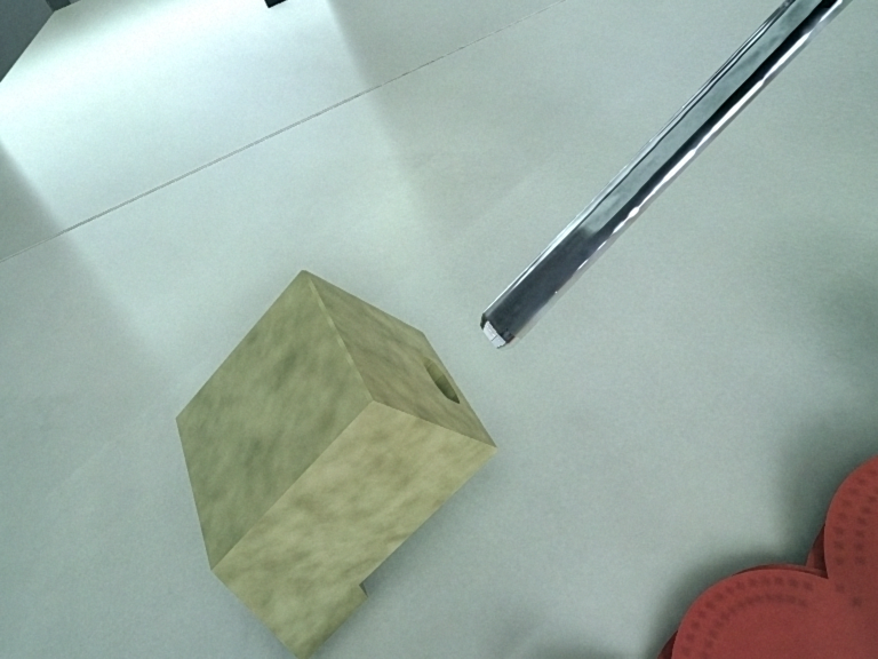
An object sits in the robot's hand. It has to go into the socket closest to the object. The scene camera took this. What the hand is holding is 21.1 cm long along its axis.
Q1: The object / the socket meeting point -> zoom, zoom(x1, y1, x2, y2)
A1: zoom(390, 170, 630, 410)
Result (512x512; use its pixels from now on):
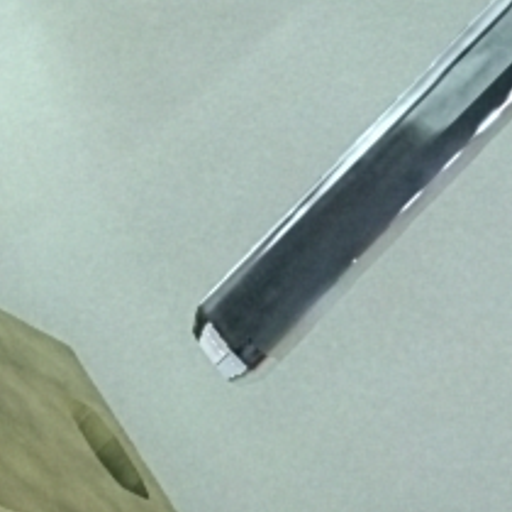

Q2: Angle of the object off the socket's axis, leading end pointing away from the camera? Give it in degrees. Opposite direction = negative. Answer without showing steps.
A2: 1

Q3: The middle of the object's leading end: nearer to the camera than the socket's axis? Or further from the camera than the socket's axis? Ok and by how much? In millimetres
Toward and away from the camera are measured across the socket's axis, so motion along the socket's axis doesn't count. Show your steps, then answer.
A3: Leading end at [214, 358], socket at [106, 445]
Gap along the axis ≈ 13.8 mm
Pushed straight in, it lands at [119, 455]
Its miss has a component of 2.6 px further from the camera
Scale that way ≈ 2.92 px/mm
Offset = 2.6 / 2.92 = 0.9 mm
Answer: further, 0.9 mm

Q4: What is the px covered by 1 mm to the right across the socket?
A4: 10.1

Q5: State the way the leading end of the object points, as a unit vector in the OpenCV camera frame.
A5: [-0.67, 0.70, 0.25]

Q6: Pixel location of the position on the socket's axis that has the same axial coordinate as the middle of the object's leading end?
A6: [201, 347]
